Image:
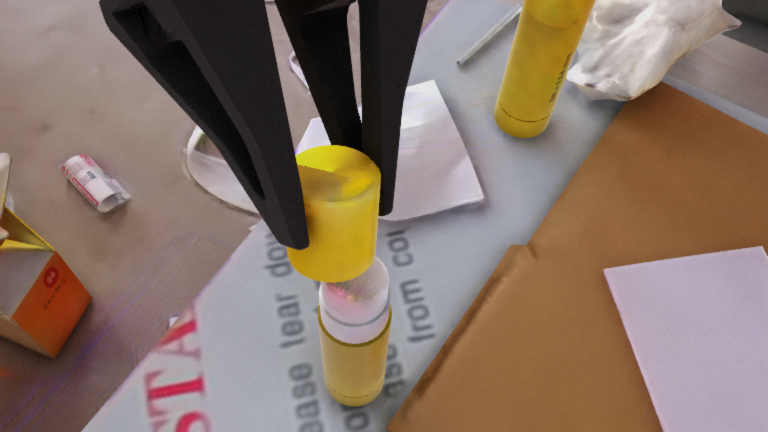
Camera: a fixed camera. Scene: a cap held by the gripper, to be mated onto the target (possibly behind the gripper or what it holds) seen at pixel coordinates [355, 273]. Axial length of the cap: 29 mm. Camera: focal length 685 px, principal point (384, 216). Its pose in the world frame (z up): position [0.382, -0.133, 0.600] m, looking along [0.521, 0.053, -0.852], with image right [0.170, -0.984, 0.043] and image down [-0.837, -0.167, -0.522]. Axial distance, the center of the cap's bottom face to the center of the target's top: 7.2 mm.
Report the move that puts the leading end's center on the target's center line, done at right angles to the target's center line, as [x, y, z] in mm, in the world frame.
[-2.6, -7.6, 0.0]
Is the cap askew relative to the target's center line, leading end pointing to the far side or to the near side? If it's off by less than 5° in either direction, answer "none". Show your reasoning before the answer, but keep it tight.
If it were straight, the cap would be seen about 29° from end-on
It's seen about 45° from end-on
Its top leans 45 - 29 = 16° to the far side, so its leading end points to the near side
=> near side
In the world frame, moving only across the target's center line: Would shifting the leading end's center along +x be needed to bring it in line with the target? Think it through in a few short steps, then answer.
Move right ≈ 6.9 mm, along [0.21, -0.98, 0.00]
Move to the far side ≈ -4.2 mm, along [0.98, 0.21, 0.00]
x: 6.9 × 0.21 + -4.2 × 0.98 = -2.7 mm
=> no
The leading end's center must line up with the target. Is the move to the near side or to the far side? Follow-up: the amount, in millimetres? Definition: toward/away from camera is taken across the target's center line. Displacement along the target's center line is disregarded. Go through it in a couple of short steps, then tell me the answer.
Leading end at (331, 249), target at (355, 273)
Gap along the axis ≈ 7.2 mm
Pushed straight on, it lands at (332, 261)
Its miss has a component of 12.5 px to the far side
Scale that way ≈ 2.98 px/mm
Offset = 12.5 / 2.98 = 4.2 mm
=> 4.2 mm to the near side
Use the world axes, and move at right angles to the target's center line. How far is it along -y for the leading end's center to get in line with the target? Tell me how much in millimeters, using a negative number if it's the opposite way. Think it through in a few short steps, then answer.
Move right ≈ 6.9 mm, along [0.21, -0.98, 0.00]
Move to the far side ≈ -4.2 mm, along [0.98, 0.21, 0.00]
y: 6.9 × -0.98 + -4.2 × 0.21 = -7.6 mm
=> +7.6
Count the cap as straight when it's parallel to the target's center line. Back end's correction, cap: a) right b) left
b
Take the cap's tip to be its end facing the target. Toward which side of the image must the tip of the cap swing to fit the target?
Right
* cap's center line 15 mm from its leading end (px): (331, 211)
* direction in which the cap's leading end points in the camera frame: [-0.06, 0.74, 0.68]
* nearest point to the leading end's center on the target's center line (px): (355, 261)
